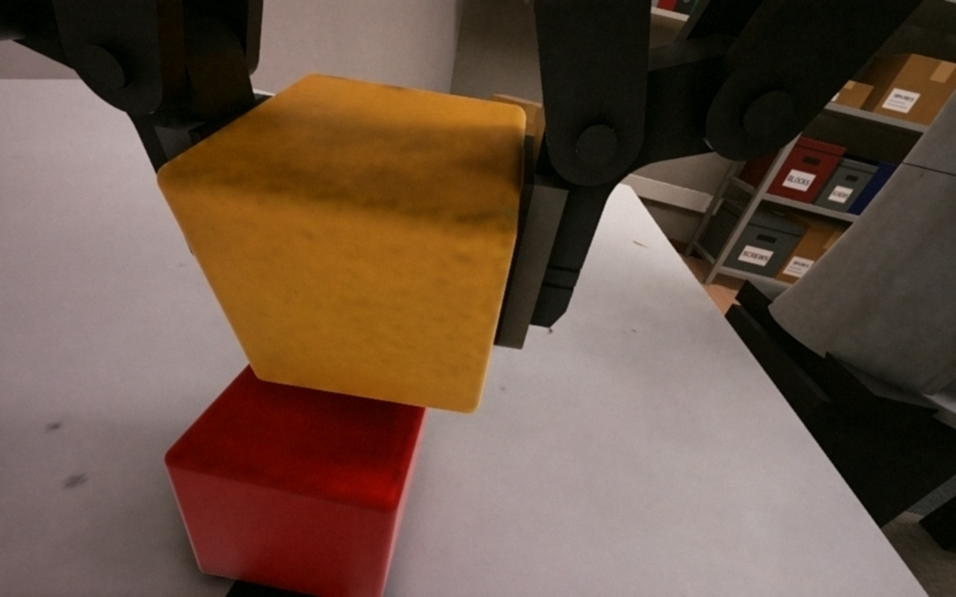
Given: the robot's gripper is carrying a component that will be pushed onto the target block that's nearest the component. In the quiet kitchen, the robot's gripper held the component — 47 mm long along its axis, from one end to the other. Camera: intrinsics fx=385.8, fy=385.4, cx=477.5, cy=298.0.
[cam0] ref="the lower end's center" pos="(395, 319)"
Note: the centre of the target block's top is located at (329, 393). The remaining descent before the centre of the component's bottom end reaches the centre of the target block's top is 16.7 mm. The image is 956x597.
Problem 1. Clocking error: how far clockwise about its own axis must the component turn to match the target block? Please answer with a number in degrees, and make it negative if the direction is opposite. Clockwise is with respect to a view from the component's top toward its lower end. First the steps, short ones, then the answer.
Across its lower end, its midline runs from (304, 304) to (487, 334)
Matched to the target block, that would run from (304, 303) to (487, 334)
So it's rolled about 1° counterclockwise
So: +1
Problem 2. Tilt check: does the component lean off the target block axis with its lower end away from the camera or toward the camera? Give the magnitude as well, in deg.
12 degrees away
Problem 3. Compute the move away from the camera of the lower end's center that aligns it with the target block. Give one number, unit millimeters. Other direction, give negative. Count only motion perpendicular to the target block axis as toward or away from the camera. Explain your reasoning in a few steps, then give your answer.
Lower end at (395, 319), target block at (329, 393)
Gap along the axis ≈ 16.7 mm
Pushed straight on, it lands at (389, 368)
Its miss has a component of 26.1 px away from the camera
Scale that way ≈ 2.79 px/mm
Offset = 26.1 / 2.79 = 9.4 mm
So: -9.4
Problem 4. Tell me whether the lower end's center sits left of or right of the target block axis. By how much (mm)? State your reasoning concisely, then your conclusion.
Lower end at (395, 319), target block at (329, 393)
Gap along the axis ≈ 16.7 mm
Pushed straight on, it lands at (389, 368)
Its miss has a component of 57.8 px right
Scale that way ≈ 4.03 px/mm
Offset = 57.8 / 4.03 = 14.3 mm
So: 14.3 mm right
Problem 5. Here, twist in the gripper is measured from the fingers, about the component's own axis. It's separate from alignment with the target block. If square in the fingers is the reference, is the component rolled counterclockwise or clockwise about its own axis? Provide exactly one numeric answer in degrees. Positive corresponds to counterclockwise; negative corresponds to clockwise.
0
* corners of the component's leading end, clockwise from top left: (339, 248), (495, 274), (476, 419), (255, 382)
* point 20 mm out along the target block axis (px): (330, 328)
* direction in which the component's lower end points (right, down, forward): [-0.11, 0.71, 0.70]
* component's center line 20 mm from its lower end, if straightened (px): (404, 247)
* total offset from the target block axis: 17.1 mm
